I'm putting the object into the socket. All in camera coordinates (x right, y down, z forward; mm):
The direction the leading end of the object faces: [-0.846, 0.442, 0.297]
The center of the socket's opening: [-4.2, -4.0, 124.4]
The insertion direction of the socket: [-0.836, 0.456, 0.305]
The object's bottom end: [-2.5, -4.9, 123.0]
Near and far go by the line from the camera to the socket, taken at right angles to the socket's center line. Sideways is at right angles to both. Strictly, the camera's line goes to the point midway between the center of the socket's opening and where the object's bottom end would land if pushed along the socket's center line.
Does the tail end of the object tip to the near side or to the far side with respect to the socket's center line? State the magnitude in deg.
0°
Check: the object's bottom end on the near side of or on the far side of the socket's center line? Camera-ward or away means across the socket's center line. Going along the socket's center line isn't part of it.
near side
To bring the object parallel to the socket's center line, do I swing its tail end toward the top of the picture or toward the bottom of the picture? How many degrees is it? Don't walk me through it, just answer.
1° up
